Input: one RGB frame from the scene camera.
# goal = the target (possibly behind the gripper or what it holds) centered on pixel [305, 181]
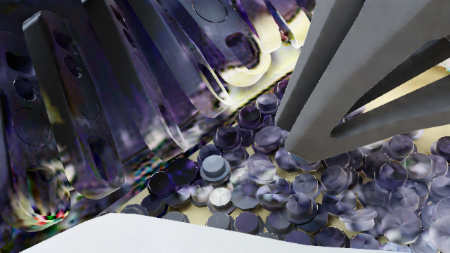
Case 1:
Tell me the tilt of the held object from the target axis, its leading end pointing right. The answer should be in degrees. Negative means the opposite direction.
-2.5

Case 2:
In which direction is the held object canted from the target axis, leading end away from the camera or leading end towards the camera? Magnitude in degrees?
Towards, 0.2°
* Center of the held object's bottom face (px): [306, 150]
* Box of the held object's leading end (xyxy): [288, 137, 324, 164]
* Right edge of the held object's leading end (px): [324, 149]
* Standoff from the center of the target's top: 18 mm
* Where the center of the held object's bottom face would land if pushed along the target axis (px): [308, 180]
